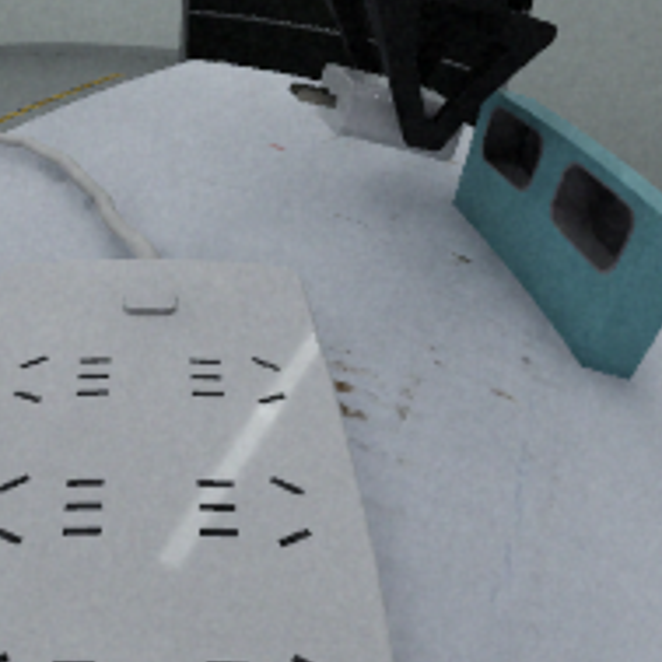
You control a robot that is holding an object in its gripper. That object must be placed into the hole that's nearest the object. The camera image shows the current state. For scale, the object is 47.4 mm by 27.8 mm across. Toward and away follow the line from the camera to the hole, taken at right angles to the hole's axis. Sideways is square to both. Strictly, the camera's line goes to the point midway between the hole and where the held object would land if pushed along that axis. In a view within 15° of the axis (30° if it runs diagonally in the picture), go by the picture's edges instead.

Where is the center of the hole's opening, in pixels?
(510, 147)
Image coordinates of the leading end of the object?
(441, 126)
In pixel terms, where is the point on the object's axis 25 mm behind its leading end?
(386, 110)
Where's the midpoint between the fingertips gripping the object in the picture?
(402, 131)
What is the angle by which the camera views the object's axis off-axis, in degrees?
67
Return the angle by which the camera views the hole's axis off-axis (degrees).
62
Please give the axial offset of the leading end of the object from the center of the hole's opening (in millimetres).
30.8
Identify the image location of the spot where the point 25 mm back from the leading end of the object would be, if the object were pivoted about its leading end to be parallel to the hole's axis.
(386, 114)
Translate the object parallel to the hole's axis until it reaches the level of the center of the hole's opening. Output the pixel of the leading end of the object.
(504, 143)
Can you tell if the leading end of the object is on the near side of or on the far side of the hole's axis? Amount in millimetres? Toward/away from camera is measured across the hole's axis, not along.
Hard to tell from this view: probably between 5.0 mm to the near side and 8.0 mm to the far side. A closer look or another angle would help.
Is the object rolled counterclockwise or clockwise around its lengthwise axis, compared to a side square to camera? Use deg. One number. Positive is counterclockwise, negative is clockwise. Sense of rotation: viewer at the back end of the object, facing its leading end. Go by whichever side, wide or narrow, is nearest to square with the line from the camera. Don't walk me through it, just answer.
-11
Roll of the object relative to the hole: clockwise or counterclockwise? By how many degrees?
1° counterclockwise
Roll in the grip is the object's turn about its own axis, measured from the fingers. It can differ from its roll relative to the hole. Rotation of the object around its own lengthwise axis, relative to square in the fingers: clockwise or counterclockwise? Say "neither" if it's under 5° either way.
neither
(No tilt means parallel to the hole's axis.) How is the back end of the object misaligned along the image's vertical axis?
Tilted up
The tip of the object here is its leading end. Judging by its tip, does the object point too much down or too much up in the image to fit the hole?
down
